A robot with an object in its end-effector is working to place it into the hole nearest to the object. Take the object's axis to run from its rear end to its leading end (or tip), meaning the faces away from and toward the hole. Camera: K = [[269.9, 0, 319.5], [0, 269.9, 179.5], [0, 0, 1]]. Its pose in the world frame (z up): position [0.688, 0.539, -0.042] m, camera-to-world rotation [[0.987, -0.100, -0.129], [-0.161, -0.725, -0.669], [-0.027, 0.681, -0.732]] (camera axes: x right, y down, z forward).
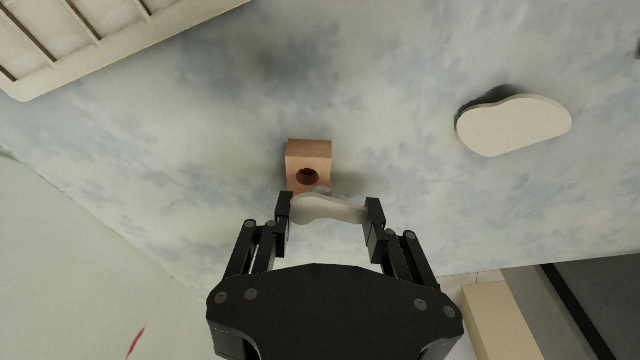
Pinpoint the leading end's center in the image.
(322, 189)
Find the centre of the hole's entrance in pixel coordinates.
(307, 177)
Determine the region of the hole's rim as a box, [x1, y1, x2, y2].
[295, 168, 318, 185]
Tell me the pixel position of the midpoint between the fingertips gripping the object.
(328, 210)
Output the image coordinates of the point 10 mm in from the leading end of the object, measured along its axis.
(322, 202)
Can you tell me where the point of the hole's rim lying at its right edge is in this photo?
(318, 177)
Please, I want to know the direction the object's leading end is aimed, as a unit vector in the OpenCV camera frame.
[0.01, -0.69, 0.72]
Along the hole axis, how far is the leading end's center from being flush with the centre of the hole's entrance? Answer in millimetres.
9 mm
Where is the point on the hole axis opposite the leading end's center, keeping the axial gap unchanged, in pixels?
(306, 187)
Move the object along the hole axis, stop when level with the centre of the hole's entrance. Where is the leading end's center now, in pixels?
(322, 179)
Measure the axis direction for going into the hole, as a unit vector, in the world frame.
[0.00, 0.00, -1.00]
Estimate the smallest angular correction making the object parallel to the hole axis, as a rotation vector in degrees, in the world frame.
[-1, -1, 0]
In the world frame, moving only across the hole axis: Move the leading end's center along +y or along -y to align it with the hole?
+y
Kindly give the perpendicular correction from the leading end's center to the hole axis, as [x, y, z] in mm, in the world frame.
[-9.0, 3.0, 0.0]
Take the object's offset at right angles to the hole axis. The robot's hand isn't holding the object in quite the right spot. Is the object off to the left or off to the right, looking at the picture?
It's off to the right.
